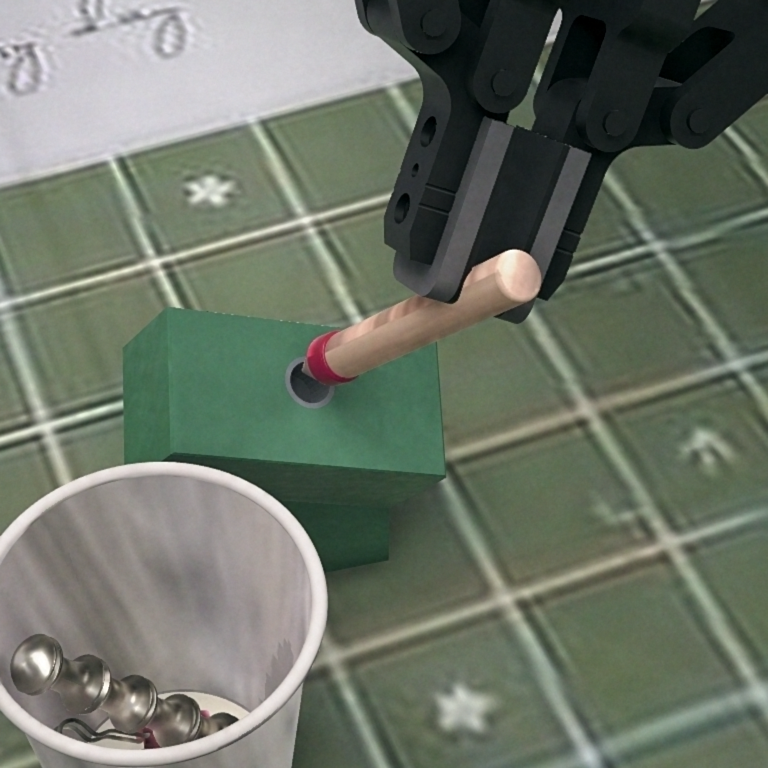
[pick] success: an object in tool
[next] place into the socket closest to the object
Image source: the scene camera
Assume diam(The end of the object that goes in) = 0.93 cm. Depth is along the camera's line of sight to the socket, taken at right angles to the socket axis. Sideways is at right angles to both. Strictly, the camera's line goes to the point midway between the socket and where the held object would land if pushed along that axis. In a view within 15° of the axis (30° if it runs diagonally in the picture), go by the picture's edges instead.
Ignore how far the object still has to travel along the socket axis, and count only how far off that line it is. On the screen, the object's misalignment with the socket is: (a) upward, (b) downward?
(a) upward

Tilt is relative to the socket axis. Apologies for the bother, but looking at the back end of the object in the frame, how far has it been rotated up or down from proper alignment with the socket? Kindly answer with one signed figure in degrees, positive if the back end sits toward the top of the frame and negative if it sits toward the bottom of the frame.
-6°

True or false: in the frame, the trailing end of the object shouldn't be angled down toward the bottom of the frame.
True

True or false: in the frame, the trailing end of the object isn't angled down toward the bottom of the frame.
False

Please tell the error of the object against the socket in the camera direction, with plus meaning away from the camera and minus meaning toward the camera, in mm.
-1.4 mm

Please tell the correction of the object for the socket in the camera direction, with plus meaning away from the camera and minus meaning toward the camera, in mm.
+1.4 mm
